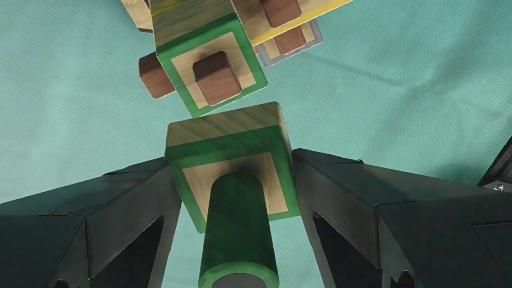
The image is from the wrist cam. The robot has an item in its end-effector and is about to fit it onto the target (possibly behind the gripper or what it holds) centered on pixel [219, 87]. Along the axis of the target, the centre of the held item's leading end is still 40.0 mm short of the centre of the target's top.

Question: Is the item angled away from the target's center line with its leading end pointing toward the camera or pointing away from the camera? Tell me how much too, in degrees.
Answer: toward, 3.7 degrees
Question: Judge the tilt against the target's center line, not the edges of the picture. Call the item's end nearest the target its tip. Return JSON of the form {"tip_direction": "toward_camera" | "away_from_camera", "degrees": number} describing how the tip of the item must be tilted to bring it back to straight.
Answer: {"tip_direction": "away_from_camera", "degrees": 3.7}
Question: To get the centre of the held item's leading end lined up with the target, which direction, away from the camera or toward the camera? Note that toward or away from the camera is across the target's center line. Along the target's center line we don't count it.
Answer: away
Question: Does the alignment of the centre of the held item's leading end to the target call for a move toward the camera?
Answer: no
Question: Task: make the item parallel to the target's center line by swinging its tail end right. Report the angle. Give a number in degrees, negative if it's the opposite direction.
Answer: +10.1
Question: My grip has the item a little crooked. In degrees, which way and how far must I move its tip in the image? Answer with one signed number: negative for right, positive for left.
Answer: 10.1°
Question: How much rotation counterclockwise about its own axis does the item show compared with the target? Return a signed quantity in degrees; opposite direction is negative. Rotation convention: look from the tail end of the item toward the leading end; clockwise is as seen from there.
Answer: -7.9
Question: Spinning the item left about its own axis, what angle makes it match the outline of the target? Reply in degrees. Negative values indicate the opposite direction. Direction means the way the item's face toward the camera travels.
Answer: +7.9
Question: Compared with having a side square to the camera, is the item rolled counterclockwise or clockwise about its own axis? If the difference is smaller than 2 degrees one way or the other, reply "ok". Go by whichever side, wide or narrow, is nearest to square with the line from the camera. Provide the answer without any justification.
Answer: counterclockwise
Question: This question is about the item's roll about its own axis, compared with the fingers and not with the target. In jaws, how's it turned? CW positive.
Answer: -11.7°
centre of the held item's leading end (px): (236, 150)
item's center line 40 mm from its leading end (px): (238, 264)
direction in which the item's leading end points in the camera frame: [-0.04, -0.67, 0.74]
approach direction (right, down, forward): [-0.20, -0.58, 0.79]
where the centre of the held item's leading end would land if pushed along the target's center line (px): (216, 81)
